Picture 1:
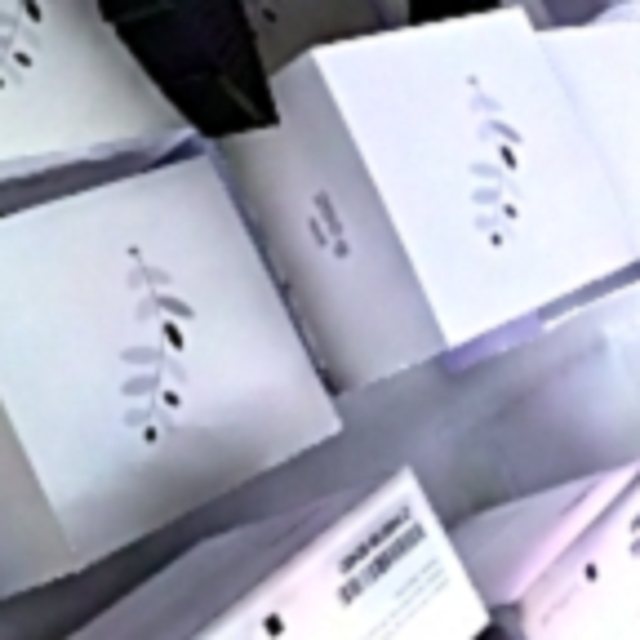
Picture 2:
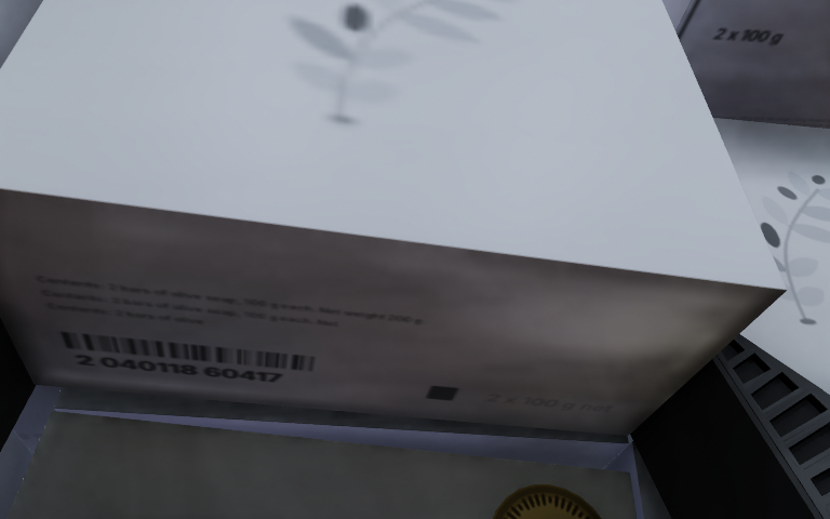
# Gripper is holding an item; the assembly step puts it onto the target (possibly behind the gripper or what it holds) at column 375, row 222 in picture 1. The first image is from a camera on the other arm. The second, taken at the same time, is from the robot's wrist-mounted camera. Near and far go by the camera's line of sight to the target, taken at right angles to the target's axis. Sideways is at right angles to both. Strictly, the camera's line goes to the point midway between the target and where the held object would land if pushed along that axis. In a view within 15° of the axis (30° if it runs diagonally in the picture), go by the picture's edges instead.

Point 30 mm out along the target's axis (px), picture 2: (380, 133)
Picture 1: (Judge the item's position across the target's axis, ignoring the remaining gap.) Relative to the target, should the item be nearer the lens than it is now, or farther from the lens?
Nearer
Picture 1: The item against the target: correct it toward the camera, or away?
toward the camera
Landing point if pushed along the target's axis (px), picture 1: (377, 222)
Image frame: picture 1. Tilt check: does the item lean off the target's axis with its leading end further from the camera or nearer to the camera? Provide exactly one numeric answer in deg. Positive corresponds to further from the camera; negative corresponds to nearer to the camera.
4
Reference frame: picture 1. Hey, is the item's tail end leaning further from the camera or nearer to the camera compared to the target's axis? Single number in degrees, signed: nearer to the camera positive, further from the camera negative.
4
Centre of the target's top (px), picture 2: (366, 237)
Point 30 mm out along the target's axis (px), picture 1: (442, 184)
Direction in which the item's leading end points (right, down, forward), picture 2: [-0.20, 0.61, 0.77]
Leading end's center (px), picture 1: (387, 216)
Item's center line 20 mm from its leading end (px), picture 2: (378, 152)
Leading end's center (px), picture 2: (363, 221)
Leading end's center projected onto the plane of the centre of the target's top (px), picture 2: (361, 235)
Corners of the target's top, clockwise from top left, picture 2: (169, 81), (567, 127), (631, 445), (50, 409)
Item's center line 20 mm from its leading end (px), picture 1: (430, 193)
